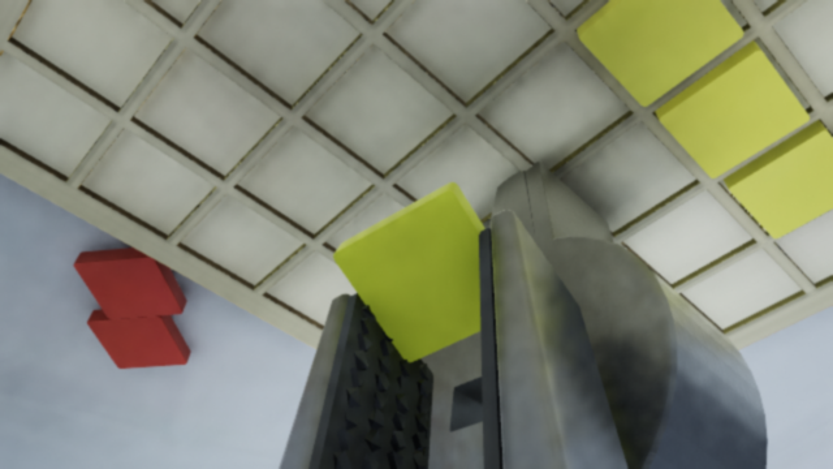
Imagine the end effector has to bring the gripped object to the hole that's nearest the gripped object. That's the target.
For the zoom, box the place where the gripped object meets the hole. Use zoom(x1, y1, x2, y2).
zoom(260, 29, 700, 469)
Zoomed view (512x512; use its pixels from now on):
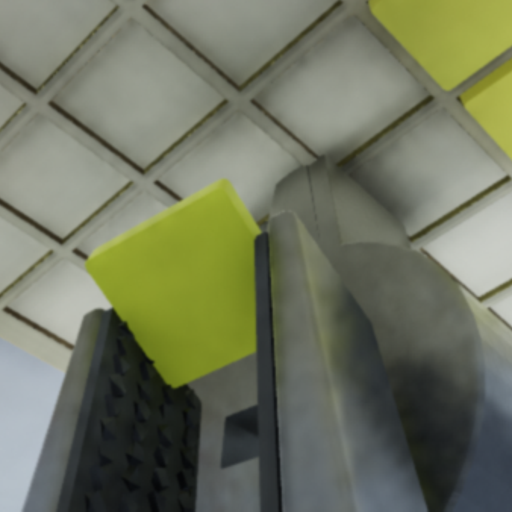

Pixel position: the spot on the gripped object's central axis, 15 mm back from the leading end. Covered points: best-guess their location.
[188, 274]

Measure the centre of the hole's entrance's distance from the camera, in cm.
13.4 cm

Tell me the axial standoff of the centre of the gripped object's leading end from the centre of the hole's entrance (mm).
17.2

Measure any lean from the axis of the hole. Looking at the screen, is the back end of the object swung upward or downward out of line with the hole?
upward

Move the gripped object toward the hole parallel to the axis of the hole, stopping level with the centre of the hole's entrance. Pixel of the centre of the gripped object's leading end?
[311, 399]

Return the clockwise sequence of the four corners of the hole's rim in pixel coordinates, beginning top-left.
[225, 417], [361, 363], [362, 421], [220, 469]

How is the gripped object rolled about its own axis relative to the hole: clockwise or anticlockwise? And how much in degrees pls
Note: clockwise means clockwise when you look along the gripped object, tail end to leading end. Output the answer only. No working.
14° anticlockwise

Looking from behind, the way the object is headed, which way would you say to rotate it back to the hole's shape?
Clockwise.

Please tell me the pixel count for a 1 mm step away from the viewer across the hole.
4.0

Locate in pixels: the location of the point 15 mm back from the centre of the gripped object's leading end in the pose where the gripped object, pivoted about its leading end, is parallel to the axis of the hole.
[169, 305]

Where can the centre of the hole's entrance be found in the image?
[287, 419]

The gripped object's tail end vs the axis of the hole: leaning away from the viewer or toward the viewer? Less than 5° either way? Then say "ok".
away

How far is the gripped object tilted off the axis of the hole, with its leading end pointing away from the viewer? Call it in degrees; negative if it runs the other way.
-10

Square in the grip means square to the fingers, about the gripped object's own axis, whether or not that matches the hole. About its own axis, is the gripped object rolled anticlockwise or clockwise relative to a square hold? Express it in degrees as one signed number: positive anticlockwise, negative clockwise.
+1

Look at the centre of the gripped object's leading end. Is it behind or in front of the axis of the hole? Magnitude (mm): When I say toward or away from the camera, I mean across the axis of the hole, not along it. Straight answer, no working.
2.6 mm in front

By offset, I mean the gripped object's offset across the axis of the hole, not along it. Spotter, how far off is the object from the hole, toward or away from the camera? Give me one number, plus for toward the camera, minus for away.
+2.6 mm

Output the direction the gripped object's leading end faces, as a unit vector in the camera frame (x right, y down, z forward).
[0.53, 0.81, 0.24]

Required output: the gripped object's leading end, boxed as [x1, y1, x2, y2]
[170, 311, 311, 391]

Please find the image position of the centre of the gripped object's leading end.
[240, 352]
